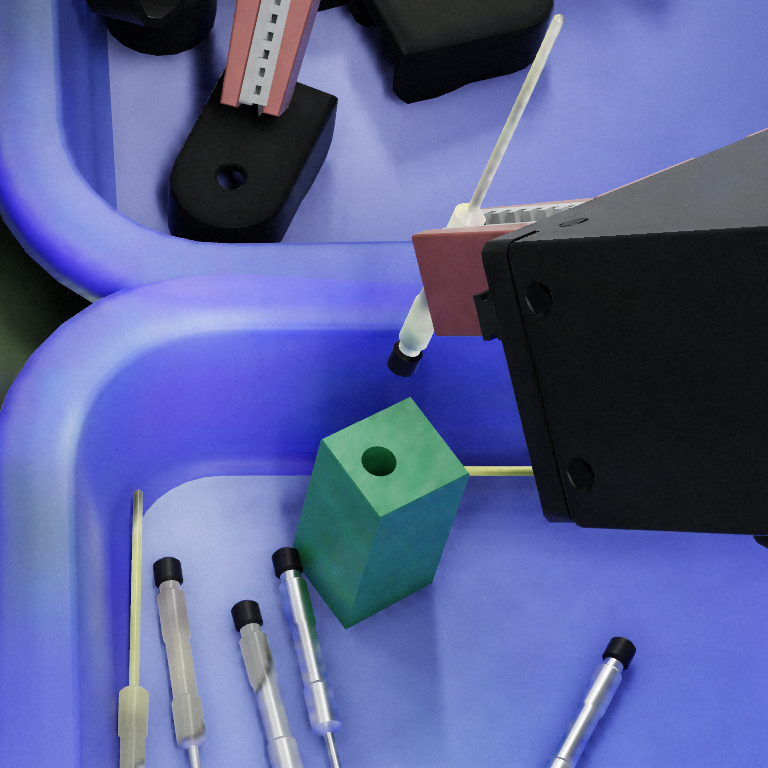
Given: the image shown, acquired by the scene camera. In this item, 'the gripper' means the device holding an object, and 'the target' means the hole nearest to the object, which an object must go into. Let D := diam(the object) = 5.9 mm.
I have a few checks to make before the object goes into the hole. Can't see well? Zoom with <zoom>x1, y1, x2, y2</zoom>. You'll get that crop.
<zoom>270, 260, 550, 540</zoom>
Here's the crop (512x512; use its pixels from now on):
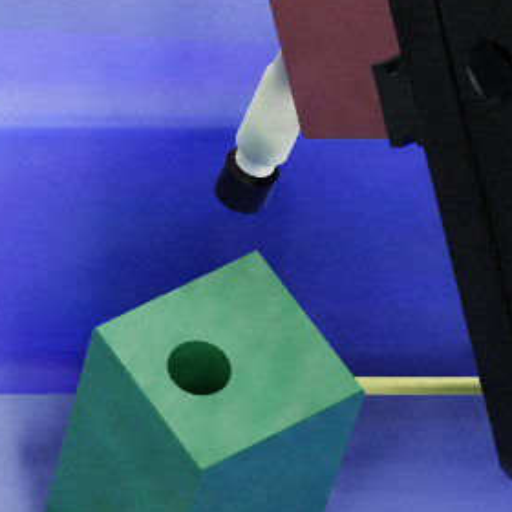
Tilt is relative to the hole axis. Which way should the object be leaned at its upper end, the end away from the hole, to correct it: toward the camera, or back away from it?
Toward the camera
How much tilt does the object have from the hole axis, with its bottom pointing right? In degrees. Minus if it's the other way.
-6
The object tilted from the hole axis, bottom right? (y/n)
No
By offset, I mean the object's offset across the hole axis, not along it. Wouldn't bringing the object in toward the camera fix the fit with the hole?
Yes
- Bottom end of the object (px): [238, 197]
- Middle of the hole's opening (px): [199, 368]
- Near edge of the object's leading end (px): [233, 216]
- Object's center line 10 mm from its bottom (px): [267, 132]
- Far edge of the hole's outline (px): [207, 342]
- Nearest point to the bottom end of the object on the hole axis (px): [239, 234]
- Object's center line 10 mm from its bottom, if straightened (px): [254, 142]
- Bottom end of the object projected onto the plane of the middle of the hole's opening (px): [198, 331]
